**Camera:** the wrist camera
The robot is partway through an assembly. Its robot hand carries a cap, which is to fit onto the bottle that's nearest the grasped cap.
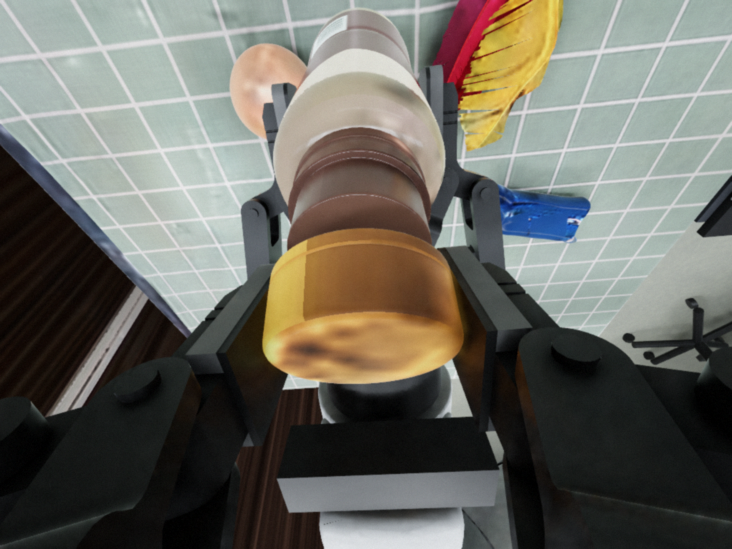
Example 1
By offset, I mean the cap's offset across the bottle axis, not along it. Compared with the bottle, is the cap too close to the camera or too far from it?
Too far
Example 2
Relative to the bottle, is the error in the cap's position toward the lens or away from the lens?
Away from the lens
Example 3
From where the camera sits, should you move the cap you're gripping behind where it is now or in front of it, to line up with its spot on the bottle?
In front
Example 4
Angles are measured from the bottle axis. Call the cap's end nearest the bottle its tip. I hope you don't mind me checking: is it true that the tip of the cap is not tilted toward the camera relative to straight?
No
